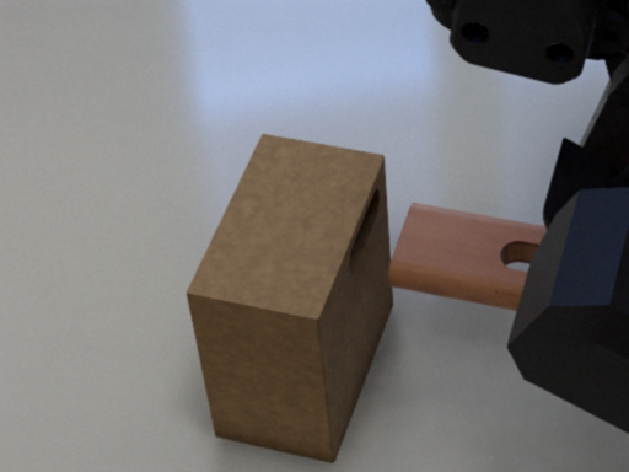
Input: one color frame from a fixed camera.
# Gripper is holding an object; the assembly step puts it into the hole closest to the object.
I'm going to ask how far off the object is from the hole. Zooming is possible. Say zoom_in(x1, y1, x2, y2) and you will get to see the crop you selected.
zoom_in(290, 40, 600, 350)
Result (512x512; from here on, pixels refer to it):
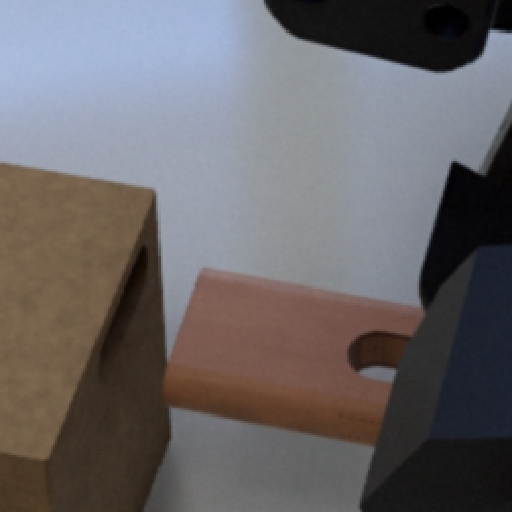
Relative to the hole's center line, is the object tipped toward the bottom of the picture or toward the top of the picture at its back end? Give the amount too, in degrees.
Up, 0.1°
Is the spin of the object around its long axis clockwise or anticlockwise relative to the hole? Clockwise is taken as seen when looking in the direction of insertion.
Anticlockwise
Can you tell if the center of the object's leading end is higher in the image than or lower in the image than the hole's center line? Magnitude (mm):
Lower, 1.6 mm
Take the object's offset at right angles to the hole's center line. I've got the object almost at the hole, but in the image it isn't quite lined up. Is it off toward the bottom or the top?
bottom
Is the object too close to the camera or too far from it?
Too far
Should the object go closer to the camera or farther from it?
Closer
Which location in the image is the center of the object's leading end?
(184, 336)
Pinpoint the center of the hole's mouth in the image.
(123, 315)
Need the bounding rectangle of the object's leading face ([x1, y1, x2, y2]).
[161, 267, 205, 405]
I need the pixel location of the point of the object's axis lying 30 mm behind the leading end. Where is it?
(352, 367)
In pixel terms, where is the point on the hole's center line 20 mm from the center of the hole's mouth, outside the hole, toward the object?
(235, 336)
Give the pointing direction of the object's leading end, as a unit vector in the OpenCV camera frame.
[-0.95, -0.18, 0.25]
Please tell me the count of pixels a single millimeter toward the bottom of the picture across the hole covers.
5.8
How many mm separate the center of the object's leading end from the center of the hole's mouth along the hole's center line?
9.9 mm
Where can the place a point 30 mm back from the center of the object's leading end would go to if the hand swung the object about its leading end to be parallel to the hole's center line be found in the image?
(352, 368)
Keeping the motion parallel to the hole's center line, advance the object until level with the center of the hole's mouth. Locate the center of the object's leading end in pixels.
(129, 325)
